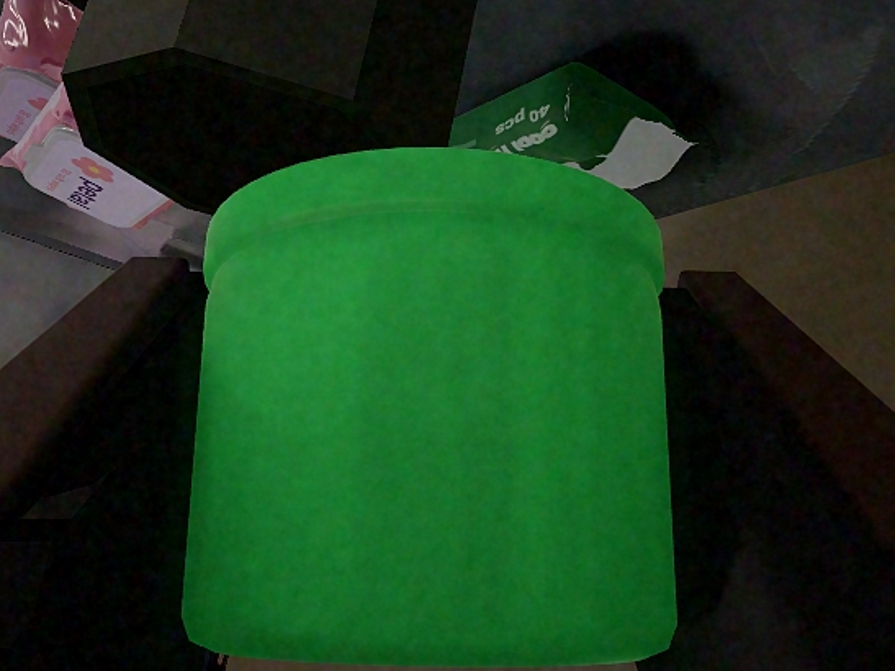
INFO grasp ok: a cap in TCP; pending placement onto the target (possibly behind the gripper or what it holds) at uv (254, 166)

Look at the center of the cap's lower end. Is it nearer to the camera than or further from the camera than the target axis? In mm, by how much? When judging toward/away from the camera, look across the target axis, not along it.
Further, 2 mm
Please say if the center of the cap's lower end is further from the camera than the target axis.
Yes
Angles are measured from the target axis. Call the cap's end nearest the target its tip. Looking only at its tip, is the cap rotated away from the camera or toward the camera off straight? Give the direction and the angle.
Away from the camera, 3°
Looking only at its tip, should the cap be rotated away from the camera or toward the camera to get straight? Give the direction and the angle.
Toward the camera, 3°
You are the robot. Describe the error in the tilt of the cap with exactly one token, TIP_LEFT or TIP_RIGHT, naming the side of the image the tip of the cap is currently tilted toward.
TIP_LEFT
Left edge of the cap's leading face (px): [207, 236]
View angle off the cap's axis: 68°
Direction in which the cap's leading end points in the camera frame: [0.02, -0.95, 0.33]
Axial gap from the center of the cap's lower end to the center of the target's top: 2 mm
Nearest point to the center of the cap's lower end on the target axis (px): [245, 200]
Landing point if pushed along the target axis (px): [439, 222]
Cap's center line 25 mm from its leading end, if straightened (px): [359, 639]
